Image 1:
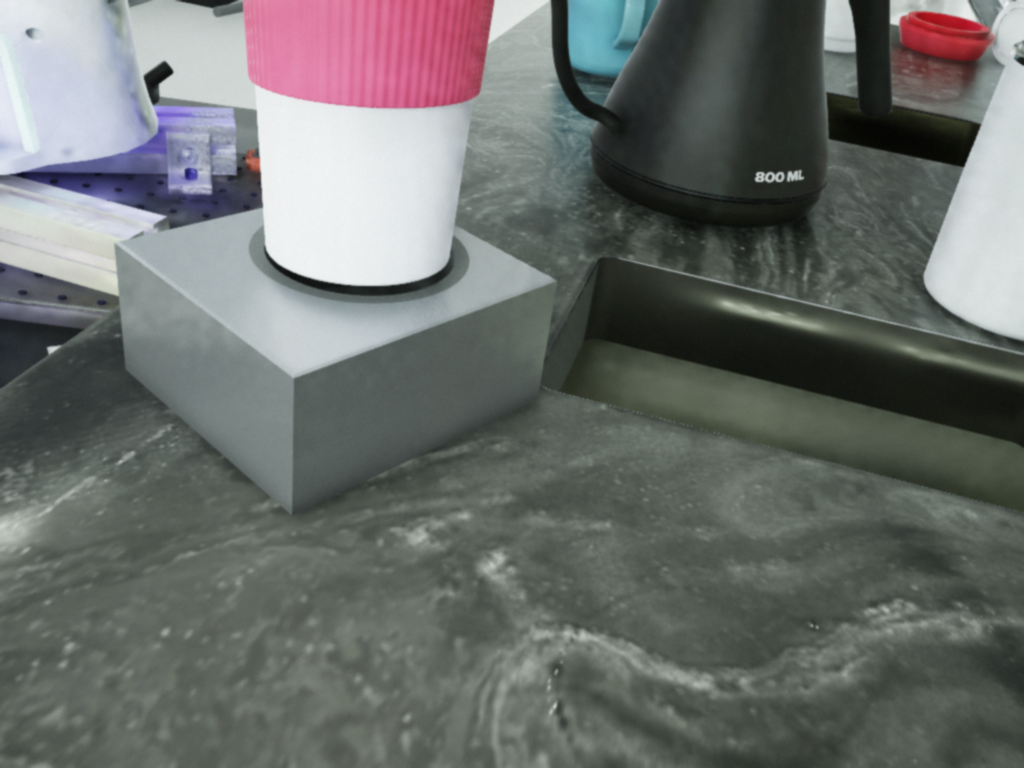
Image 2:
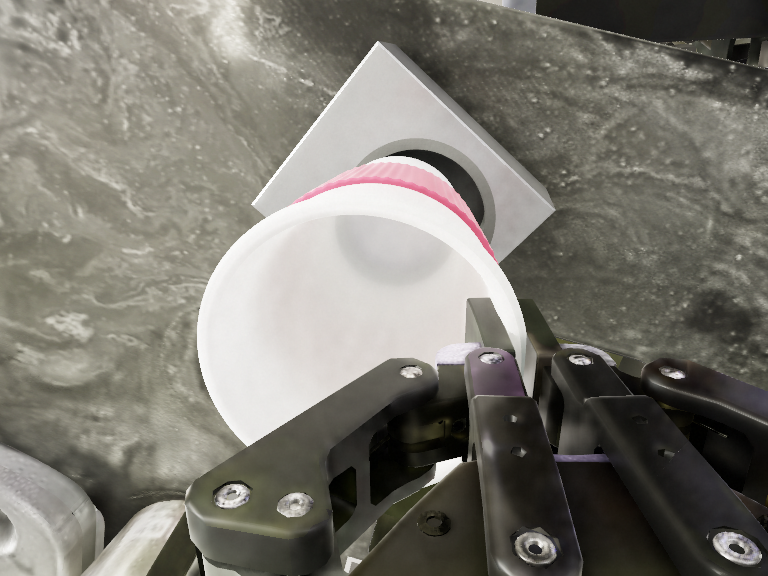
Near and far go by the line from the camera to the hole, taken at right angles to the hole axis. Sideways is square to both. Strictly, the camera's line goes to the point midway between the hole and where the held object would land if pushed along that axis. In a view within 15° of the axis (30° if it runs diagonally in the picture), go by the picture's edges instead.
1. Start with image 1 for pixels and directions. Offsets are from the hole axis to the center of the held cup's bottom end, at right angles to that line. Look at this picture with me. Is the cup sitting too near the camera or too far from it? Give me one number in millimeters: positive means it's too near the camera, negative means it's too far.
+9.4 mm
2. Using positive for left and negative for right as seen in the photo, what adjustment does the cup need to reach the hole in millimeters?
-0.9 mm
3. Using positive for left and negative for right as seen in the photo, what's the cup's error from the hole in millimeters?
+0.9 mm
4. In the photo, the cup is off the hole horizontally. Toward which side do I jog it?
The right side
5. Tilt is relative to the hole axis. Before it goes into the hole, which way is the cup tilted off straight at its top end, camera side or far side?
Far side
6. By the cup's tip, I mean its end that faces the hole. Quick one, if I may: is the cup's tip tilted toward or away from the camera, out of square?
Toward
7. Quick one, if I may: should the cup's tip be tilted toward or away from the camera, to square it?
Away
